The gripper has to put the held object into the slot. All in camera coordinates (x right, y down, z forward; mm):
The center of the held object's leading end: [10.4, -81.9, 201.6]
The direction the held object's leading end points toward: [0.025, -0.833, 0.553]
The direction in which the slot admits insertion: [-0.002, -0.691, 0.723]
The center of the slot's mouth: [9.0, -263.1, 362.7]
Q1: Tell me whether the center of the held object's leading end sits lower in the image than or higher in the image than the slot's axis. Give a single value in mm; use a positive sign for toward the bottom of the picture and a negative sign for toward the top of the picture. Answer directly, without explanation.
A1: 20
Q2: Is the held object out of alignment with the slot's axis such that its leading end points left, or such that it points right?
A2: right
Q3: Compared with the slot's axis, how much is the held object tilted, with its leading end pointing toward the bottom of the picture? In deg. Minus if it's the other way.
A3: -12.7
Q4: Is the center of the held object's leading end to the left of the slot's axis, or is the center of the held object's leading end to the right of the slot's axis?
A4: right
